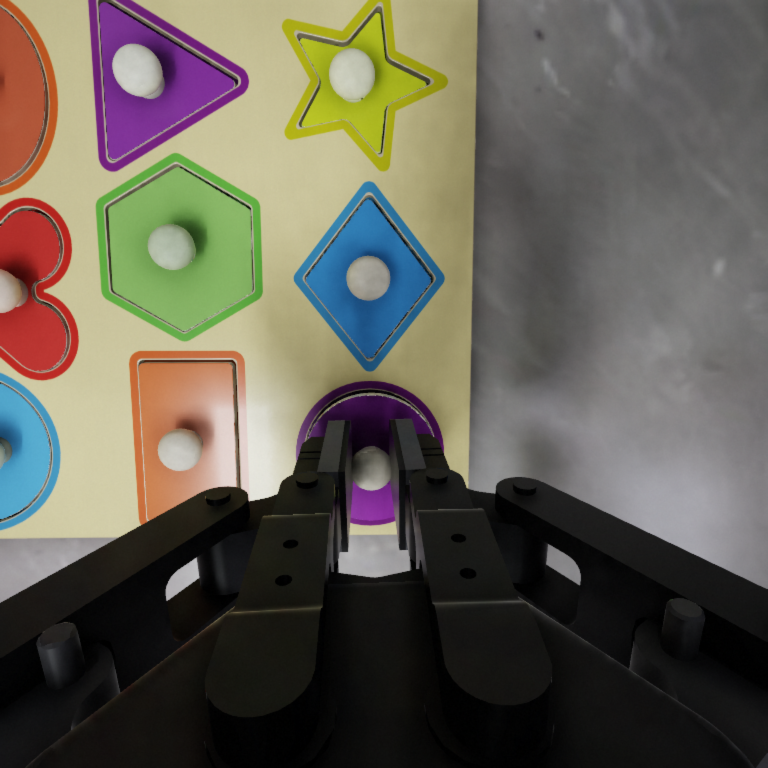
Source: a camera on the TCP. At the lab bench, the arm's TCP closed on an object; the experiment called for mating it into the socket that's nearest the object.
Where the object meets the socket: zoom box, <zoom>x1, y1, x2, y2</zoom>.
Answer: <zoom>220, 320, 460, 560</zoom>
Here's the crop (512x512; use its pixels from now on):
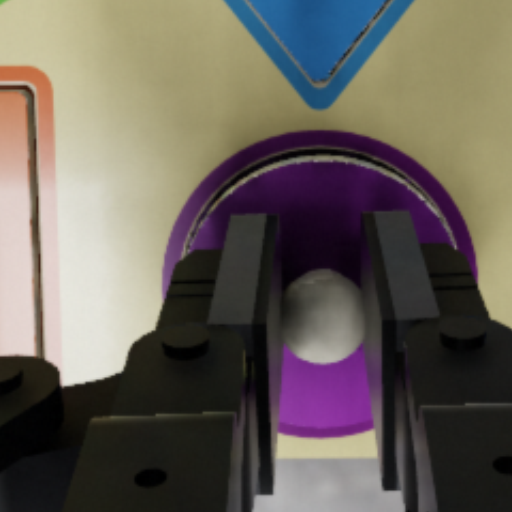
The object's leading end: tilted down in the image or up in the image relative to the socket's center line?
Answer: Up
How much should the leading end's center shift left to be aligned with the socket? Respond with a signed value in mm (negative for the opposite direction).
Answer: 0
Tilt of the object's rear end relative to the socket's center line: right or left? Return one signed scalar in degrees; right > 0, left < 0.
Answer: 0.2
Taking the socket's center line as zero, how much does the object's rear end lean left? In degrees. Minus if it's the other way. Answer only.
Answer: -0.2
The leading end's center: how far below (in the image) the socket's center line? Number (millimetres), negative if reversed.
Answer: 0
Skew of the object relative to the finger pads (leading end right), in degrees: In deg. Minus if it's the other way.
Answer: 0.8
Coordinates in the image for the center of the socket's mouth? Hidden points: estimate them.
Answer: (320, 286)
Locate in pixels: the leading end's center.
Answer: (322, 290)
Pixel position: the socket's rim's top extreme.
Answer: (320, 147)
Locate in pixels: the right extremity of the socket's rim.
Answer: (460, 286)
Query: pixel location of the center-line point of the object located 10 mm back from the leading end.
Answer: (322, 314)
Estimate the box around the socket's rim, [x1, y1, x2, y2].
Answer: [183, 151, 459, 421]
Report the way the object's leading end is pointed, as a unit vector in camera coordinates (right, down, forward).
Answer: [-0.02, -0.22, 0.98]
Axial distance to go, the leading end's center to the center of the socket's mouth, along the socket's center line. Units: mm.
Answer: Can't tell exactly from nearly end-on: roughly 0 to 10 mm. A side view would help.
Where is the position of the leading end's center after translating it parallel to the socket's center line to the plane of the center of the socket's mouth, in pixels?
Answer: (322, 284)
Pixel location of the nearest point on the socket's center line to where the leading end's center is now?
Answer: (320, 292)
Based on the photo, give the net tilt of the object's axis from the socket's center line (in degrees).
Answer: 5.3
